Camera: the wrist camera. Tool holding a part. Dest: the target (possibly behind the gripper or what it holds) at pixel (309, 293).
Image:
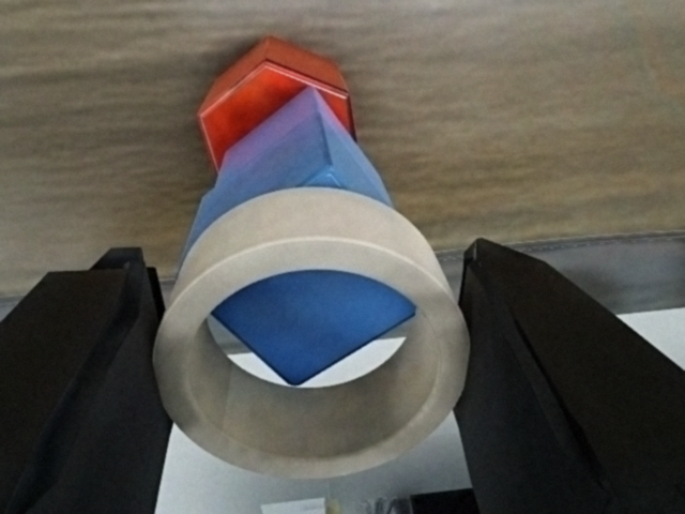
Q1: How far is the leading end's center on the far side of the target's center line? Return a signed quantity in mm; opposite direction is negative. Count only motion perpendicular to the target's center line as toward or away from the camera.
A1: 2.2
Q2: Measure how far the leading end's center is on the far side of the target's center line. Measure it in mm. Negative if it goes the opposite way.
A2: 2.2
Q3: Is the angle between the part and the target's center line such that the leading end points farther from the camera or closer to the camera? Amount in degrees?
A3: 0°
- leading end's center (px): [312, 308]
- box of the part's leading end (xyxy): [177, 185, 441, 403]
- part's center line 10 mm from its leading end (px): [314, 351]
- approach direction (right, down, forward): [-0.10, -0.50, 0.86]
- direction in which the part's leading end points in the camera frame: [-0.08, -0.50, 0.86]
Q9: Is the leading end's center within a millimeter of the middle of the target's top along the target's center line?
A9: yes
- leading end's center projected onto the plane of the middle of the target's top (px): [312, 305]
